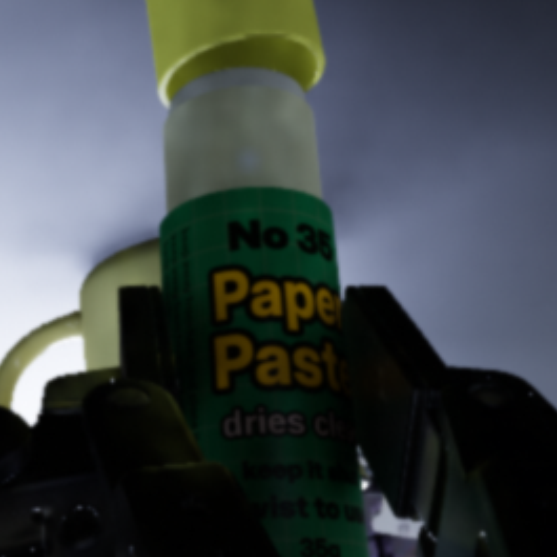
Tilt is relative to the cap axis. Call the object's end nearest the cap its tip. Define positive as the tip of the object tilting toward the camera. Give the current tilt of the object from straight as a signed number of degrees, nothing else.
-4

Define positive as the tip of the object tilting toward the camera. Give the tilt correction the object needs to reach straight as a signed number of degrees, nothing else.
4

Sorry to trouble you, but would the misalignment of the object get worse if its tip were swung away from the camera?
Yes

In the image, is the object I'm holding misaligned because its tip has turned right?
Yes

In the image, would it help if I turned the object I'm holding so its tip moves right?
No

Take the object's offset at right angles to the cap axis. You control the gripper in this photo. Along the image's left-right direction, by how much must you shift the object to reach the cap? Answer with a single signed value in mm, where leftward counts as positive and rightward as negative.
-1.7 mm

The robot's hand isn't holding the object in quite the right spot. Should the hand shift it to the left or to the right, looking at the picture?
It should shift it to the right.
